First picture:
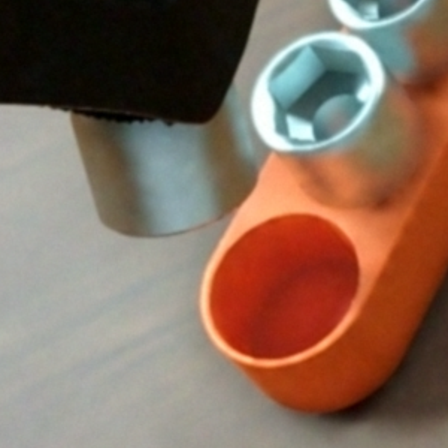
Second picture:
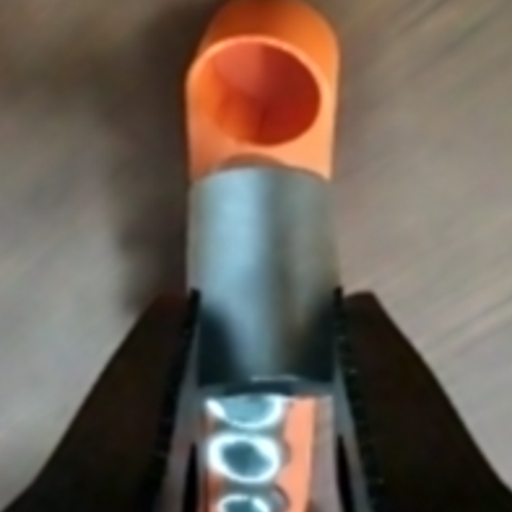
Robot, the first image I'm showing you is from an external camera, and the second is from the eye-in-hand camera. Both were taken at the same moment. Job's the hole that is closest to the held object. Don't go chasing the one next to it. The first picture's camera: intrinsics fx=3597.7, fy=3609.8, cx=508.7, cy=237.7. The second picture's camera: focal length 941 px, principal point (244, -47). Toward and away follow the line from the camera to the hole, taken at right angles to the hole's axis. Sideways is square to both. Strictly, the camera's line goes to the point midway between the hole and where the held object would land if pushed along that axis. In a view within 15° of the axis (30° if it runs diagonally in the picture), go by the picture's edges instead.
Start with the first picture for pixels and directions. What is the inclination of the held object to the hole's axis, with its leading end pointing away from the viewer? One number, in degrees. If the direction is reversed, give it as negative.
-23
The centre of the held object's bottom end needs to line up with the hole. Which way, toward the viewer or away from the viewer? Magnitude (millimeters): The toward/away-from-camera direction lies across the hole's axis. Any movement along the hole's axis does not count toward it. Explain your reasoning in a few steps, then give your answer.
The first picture: leading end at (179, 198), hole at (283, 286)
The second picture: leading end at (261, 187), hole at (257, 95)
Let g be the gap along the axis, d the offset away from the first picture's camera, and s the offset to the right in the first picture
s ≈ -1.9 mm
In the first picture it looks 12.8 mm out along the axis: 0.59 g + 0.81 d = 12.8
In the second picture it looks 3.2 mm across the axis (right is positive): 0.98 d - 0.19 s = 3.2
Solving: g = 17.7 mm, d = 2.9 mm
Answer: 2.9 mm toward
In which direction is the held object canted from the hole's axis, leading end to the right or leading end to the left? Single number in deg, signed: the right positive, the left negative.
-23
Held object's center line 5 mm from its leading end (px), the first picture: (166, 152)
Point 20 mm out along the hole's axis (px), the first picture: (201, 192)
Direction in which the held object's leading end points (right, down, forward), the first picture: [0.20, 0.86, 0.47]
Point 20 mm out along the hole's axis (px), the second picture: (226, 201)
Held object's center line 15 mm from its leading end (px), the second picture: (266, 332)
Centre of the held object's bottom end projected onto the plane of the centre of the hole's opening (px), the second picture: (284, 94)
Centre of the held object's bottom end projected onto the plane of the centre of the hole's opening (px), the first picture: (253, 280)
